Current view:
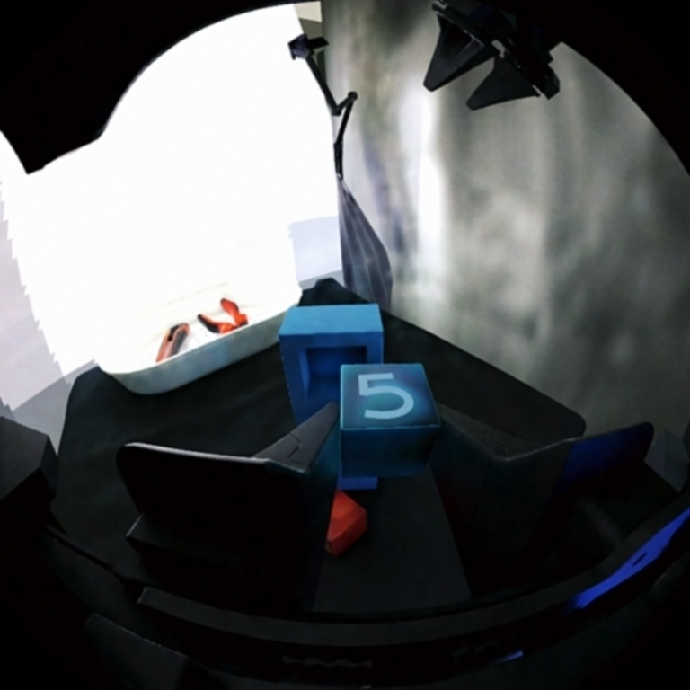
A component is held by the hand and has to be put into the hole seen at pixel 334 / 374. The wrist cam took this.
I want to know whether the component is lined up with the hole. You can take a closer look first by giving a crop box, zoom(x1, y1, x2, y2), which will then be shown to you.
zoom(200, 240, 490, 530)
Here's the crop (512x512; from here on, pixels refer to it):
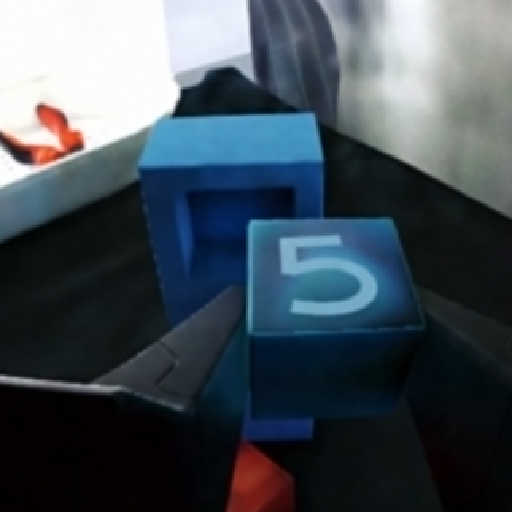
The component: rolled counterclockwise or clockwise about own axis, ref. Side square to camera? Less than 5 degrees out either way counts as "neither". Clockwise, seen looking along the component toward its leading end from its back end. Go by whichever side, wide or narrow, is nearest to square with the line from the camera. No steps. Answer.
clockwise
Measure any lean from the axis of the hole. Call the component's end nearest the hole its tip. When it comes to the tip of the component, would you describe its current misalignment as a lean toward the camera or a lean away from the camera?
Toward
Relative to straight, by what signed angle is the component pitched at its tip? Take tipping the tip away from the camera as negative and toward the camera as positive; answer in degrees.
+4°
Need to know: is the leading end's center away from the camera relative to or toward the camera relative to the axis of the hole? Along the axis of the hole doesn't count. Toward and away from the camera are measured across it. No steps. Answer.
toward
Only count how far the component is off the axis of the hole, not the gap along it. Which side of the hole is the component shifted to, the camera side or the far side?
The camera side, 11.0 mm.
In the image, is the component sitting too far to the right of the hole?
Yes
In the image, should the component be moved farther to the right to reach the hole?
No
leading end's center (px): (316, 269)
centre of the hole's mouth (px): (237, 237)
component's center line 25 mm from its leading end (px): (328, 360)
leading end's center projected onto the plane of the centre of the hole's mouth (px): (309, 203)
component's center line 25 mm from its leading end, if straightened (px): (326, 355)
